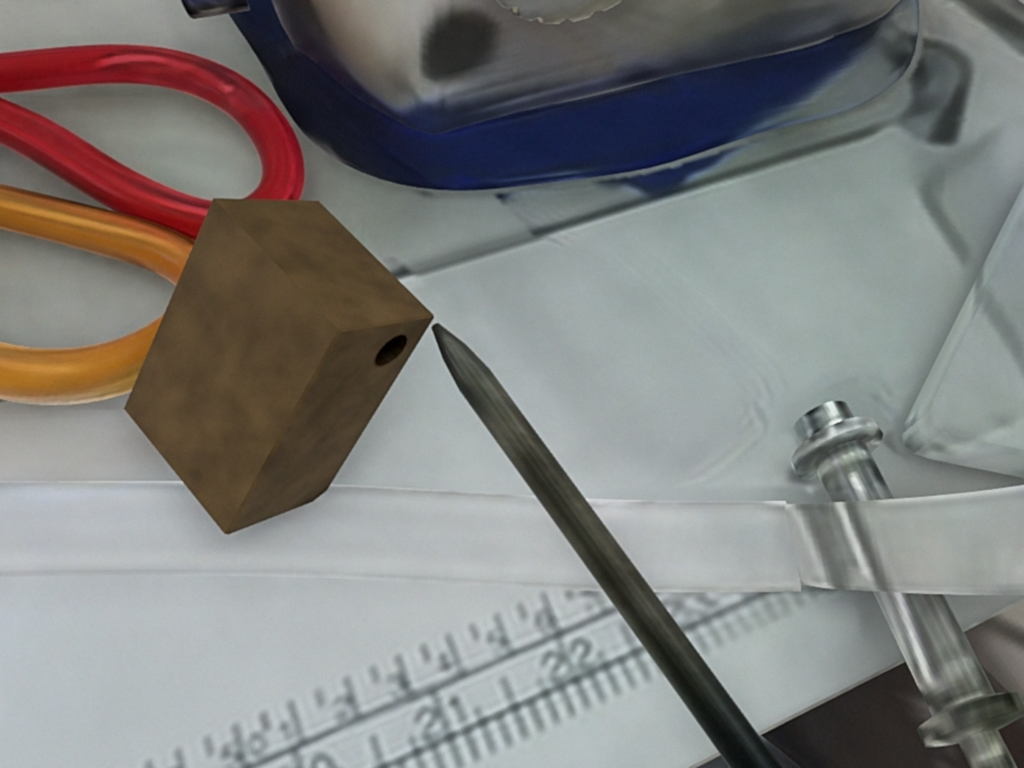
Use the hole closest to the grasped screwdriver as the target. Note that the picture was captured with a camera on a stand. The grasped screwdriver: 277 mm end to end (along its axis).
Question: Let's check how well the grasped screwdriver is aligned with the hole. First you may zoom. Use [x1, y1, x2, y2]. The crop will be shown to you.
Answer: [340, 220, 580, 460]
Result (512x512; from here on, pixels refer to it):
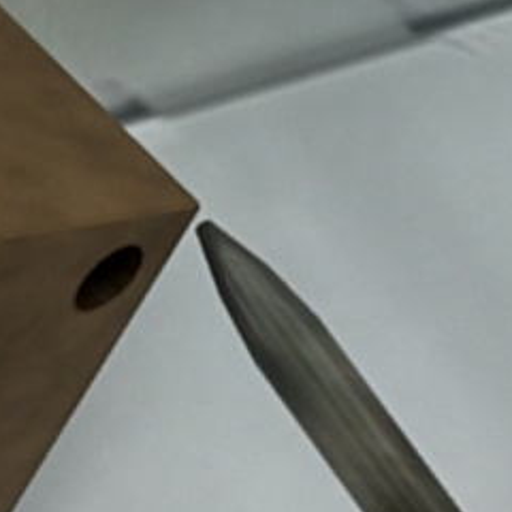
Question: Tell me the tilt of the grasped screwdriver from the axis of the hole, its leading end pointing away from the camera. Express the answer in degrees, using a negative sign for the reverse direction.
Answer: -4
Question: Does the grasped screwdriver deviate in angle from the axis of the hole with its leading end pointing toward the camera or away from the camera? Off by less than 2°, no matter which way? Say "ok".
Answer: toward
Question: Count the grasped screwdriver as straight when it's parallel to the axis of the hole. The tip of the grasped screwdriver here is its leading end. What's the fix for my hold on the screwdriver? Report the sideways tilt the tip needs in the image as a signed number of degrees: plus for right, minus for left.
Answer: -9°
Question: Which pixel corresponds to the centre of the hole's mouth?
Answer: (109, 278)
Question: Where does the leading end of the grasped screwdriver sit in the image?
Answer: (201, 223)
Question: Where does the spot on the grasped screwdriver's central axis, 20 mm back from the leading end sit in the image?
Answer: (340, 419)
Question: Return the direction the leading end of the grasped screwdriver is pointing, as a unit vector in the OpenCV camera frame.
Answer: [-0.57, -0.79, 0.23]
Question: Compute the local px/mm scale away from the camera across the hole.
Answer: 5.1
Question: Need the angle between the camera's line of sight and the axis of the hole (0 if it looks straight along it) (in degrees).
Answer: 66°
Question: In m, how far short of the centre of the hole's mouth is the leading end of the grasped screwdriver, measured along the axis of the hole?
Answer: 0.002 m
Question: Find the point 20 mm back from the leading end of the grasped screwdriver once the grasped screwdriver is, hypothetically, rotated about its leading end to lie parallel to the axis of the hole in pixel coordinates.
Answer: (369, 389)
